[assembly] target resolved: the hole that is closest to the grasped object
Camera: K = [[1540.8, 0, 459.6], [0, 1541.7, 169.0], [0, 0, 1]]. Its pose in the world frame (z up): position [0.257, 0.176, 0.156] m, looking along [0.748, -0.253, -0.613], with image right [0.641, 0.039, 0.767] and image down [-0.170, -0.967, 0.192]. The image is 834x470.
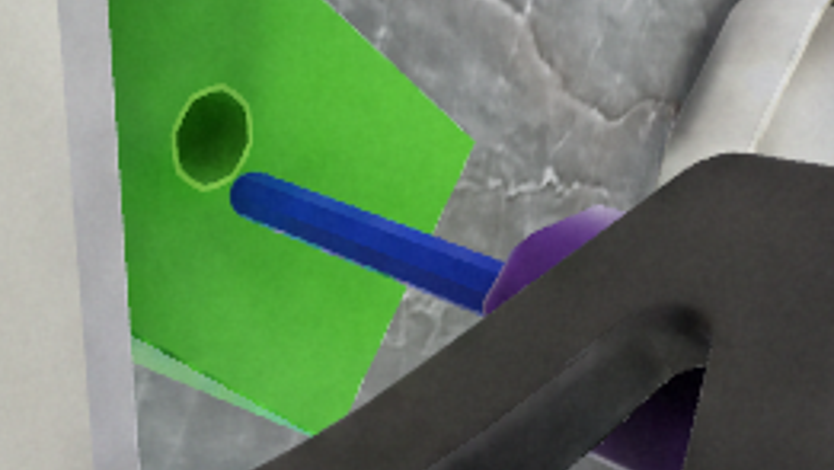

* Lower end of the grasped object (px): (240, 190)
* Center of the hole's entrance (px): (213, 137)
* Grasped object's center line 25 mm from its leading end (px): (392, 250)
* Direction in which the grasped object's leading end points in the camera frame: [-0.66, -0.21, 0.72]
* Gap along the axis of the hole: 2.4 mm
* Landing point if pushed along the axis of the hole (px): (224, 186)
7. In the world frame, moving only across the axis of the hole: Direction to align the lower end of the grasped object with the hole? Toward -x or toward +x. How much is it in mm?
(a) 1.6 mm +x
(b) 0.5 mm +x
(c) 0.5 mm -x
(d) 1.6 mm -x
d
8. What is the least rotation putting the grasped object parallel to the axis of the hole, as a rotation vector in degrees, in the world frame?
[0, 8, 0]
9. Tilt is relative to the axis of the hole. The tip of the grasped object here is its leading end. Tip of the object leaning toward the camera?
No
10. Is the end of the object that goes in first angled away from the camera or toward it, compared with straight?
away
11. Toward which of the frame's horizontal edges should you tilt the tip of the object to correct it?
Toward the bottom edge
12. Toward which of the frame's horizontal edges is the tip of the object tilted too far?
Toward the top edge
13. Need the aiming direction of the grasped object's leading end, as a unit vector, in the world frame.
[0.15, 0.00, -0.99]
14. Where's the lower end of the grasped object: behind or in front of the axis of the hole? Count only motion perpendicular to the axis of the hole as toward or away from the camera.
Behind
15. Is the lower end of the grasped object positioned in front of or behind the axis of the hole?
Behind
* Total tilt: 8°
